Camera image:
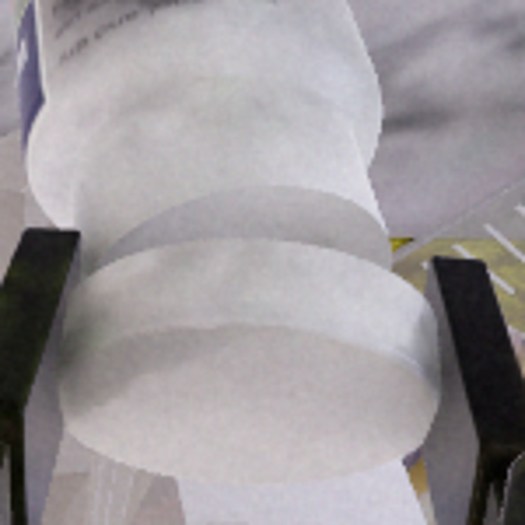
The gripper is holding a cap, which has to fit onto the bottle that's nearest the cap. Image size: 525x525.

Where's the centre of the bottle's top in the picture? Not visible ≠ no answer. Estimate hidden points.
[239, 290]
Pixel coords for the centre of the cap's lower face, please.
[249, 335]
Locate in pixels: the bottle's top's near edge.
[217, 191]
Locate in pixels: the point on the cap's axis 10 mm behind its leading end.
[246, 412]
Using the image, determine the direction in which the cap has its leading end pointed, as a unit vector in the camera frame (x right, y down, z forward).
[0.03, -0.77, 0.63]
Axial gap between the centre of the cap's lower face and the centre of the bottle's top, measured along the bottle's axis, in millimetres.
7.2 mm
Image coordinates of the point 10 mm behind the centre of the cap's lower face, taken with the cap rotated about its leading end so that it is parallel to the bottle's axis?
[264, 406]
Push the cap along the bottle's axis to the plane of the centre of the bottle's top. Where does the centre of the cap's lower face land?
[238, 288]
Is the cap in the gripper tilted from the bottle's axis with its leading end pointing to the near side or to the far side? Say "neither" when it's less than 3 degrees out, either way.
near side
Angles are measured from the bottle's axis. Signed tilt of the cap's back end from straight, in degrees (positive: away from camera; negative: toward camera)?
+5°
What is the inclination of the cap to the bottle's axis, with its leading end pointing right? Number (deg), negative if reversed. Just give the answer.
13
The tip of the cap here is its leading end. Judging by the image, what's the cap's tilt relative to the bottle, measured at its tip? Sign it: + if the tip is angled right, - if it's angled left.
13°
